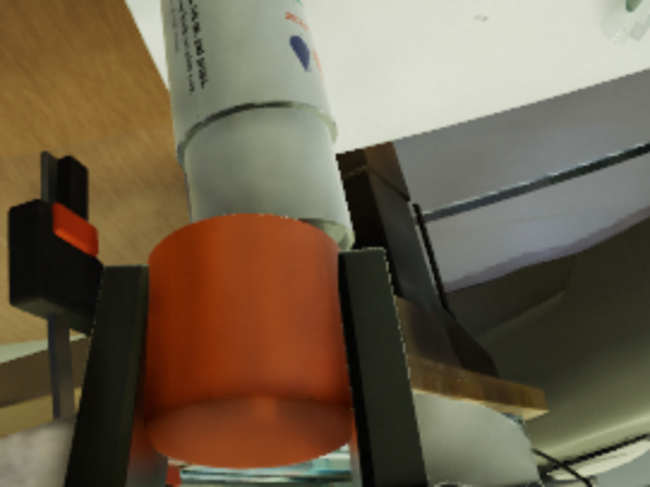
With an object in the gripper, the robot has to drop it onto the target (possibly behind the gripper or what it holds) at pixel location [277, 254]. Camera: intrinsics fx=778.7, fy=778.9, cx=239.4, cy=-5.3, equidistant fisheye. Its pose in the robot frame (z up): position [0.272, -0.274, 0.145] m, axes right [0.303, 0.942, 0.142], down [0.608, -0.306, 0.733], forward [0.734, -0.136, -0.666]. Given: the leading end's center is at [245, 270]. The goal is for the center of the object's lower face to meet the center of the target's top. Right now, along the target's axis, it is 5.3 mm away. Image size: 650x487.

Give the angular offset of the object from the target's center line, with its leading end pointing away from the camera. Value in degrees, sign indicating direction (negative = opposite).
12

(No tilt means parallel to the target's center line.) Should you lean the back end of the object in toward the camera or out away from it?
away

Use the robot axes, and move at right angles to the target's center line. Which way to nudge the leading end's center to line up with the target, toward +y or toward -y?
+y

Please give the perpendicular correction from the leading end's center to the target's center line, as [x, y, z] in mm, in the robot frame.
[9.4, 3.0, 0.0]

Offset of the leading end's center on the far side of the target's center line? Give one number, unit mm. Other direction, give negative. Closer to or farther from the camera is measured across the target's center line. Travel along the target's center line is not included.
-8.5

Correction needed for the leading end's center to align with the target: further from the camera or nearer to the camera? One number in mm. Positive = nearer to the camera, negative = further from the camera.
-8.5

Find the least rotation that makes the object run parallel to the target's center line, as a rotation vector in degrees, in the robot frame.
[-3, 13, 0]

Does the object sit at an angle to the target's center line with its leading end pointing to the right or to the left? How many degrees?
right, 5°

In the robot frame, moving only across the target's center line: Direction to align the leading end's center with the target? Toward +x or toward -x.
+x
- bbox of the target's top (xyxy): [198, 219, 354, 283]
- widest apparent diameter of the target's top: 158 px
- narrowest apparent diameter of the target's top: 60 px
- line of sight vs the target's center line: 67°
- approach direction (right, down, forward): [-0.14, -0.73, 0.67]
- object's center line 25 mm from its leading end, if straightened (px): [274, 444]
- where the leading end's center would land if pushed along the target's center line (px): [240, 237]
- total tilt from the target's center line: 13°
